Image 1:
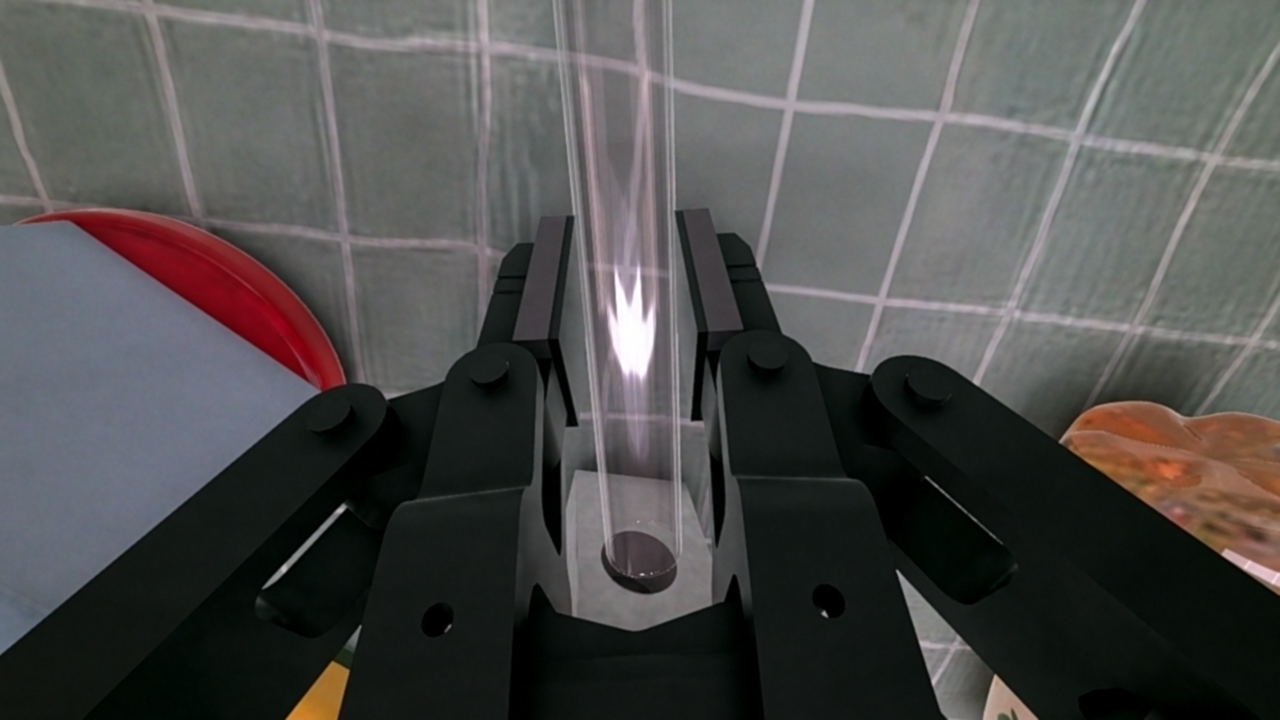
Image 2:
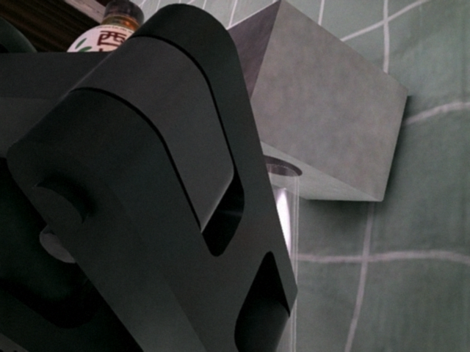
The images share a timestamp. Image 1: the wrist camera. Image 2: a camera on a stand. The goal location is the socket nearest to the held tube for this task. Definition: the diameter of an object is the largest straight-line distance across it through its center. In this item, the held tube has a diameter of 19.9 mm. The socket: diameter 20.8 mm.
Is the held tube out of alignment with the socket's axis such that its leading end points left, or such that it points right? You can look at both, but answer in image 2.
Left
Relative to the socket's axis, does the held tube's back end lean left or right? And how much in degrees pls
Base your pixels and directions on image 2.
Right, 12°
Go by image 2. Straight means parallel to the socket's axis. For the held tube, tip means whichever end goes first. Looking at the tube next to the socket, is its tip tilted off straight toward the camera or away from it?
Its tip is tilted off away from the camera.
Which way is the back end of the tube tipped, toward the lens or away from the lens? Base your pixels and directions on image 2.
Toward the lens
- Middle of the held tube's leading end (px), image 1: (644, 548)
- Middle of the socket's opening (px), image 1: (639, 560)
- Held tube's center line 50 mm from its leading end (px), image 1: (633, 375)
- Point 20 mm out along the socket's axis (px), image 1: (658, 501)
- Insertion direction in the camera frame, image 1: [-0.24, 0.89, 0.38]
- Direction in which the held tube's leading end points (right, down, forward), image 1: [0.05, 0.93, 0.37]
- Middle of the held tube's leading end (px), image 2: (268, 177)
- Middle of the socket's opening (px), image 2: (271, 165)
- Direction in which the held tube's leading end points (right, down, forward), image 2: [0.08, -0.91, 0.41]
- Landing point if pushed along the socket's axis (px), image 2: (271, 165)
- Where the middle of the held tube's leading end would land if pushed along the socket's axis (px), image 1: (640, 559)
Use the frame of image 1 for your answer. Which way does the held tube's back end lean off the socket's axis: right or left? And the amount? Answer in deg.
Left, 17°
